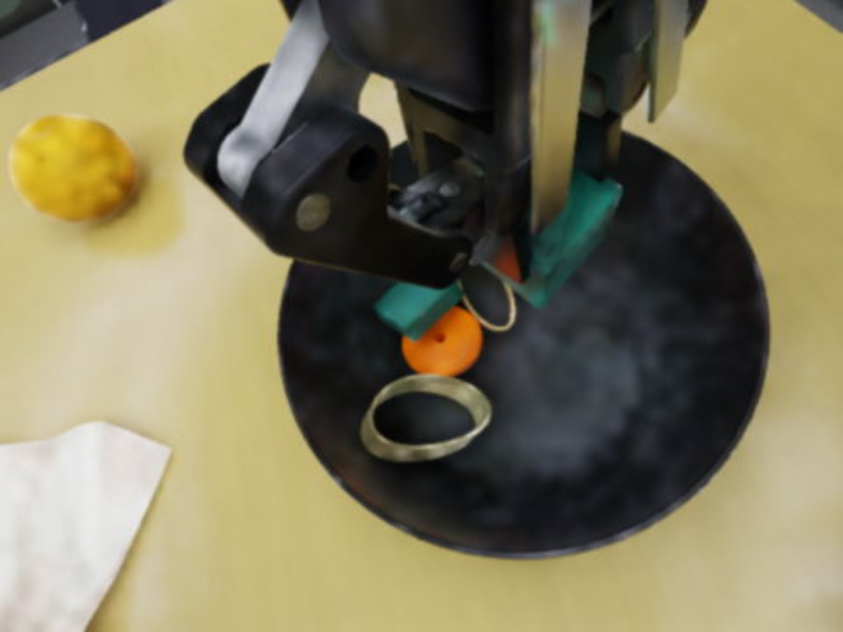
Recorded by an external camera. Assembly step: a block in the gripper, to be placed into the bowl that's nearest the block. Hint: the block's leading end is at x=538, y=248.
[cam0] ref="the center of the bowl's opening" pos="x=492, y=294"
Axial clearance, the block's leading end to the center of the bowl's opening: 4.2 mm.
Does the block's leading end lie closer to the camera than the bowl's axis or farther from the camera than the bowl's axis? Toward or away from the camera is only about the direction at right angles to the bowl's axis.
Farther
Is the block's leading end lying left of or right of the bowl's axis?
Right
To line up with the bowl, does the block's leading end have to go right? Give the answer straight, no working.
No
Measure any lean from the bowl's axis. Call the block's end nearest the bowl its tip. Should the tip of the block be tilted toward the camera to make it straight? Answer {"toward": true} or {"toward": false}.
{"toward": true}
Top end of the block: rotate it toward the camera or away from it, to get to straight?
Away
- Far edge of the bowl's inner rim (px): x=485, y=119
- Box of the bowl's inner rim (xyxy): [282, 117, 761, 551]
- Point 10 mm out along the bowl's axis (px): x=490, y=283
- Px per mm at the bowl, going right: 2.8
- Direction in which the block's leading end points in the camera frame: [0.21, 0.29, 0.93]
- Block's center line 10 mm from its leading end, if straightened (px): x=539, y=233
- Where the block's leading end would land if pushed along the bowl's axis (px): x=538, y=253
